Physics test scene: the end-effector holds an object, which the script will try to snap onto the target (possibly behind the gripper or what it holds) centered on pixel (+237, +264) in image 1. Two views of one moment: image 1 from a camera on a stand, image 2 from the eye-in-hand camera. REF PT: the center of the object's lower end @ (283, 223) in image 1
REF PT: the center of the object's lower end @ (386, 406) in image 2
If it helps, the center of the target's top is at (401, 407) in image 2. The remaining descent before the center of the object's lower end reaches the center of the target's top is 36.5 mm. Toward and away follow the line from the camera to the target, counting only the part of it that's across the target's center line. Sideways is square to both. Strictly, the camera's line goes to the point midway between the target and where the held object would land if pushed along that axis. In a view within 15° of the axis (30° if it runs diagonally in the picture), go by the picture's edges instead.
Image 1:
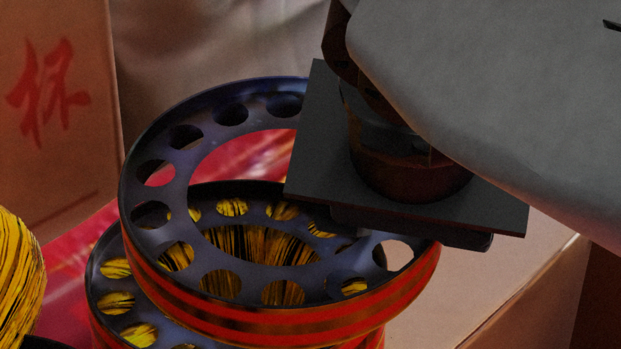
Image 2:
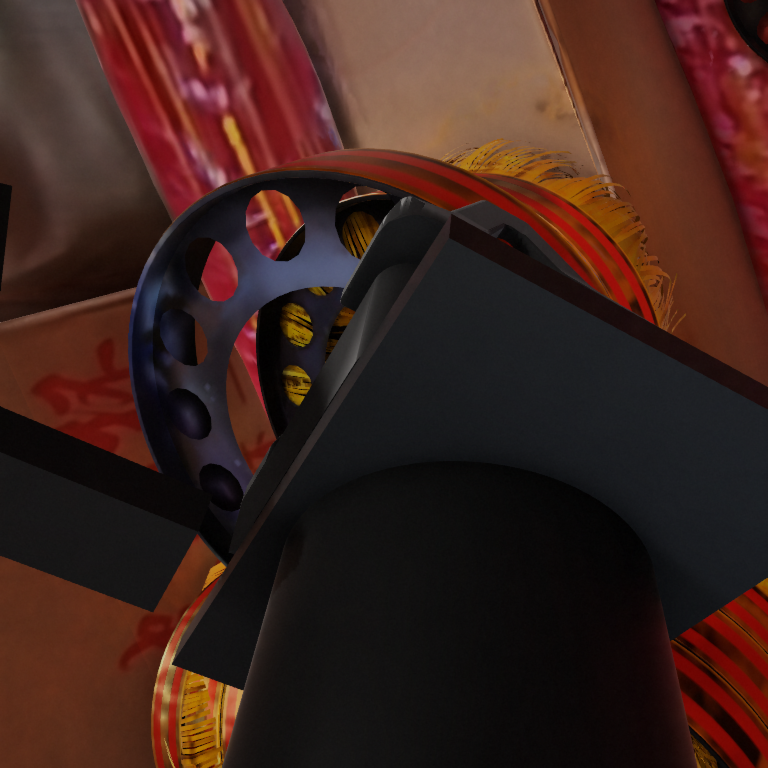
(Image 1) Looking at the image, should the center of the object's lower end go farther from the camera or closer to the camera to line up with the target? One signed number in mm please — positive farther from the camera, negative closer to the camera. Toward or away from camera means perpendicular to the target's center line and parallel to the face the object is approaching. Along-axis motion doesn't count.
12.7
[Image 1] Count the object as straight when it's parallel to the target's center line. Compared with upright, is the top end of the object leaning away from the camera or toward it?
toward
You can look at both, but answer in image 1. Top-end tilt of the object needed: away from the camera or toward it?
The top end needs tilting 10° away from the camera.
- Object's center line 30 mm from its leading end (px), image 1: (283, 182)
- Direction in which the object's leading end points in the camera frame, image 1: [-0.01, 0.72, 0.70]
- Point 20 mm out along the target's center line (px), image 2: (370, 426)
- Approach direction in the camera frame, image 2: [0.60, -0.33, 0.73]
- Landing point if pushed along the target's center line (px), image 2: (445, 372)
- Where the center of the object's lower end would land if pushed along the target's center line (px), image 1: (284, 277)
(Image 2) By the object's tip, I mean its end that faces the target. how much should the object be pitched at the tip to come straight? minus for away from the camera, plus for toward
+5°
